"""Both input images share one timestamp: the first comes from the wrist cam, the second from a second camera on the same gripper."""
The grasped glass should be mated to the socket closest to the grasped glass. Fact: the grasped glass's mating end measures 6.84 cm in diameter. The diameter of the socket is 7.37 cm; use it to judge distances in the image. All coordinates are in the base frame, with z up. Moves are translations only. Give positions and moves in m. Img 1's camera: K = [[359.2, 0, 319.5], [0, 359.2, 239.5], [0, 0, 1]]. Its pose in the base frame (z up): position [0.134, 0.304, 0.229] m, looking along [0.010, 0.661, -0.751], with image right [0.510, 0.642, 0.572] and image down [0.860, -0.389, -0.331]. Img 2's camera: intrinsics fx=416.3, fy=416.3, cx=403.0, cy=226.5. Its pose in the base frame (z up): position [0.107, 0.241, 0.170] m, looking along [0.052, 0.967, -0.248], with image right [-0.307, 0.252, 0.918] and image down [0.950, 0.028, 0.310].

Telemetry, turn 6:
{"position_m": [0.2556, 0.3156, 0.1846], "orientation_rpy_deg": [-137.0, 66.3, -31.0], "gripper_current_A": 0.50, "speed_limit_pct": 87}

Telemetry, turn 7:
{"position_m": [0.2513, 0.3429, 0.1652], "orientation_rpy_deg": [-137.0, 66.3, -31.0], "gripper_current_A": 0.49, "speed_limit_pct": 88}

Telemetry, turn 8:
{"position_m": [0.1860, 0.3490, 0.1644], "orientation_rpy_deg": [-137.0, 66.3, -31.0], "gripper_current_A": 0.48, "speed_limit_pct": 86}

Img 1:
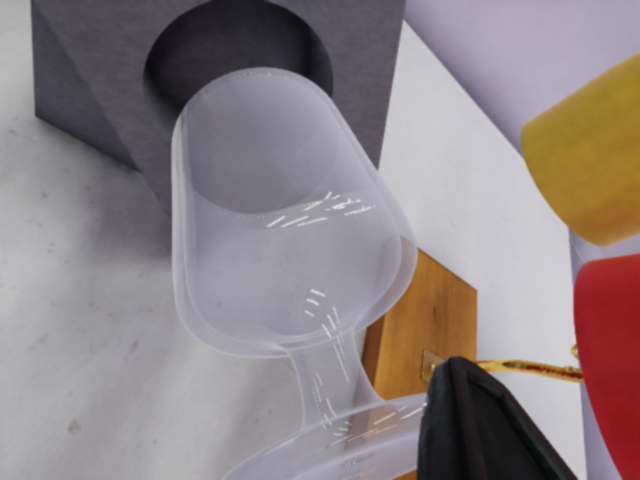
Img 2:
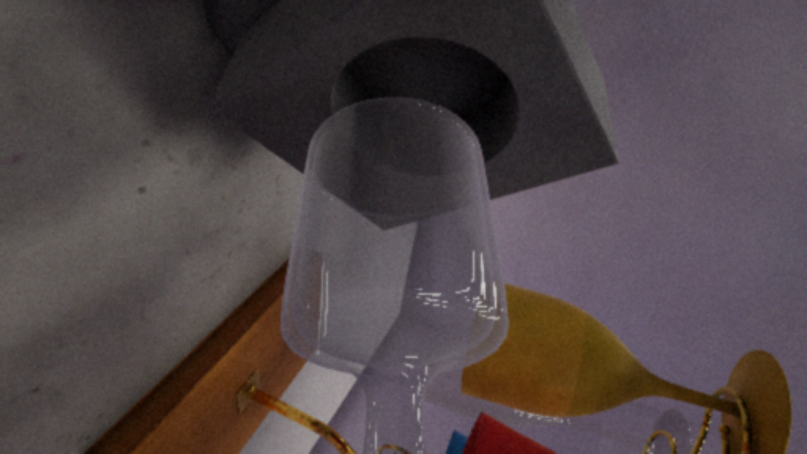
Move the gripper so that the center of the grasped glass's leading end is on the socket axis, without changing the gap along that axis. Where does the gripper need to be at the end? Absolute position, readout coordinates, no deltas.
[0.1793, 0.3432, 0.1738]
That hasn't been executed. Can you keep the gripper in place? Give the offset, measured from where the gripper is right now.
[0.0000, 0.0000, 0.0000]
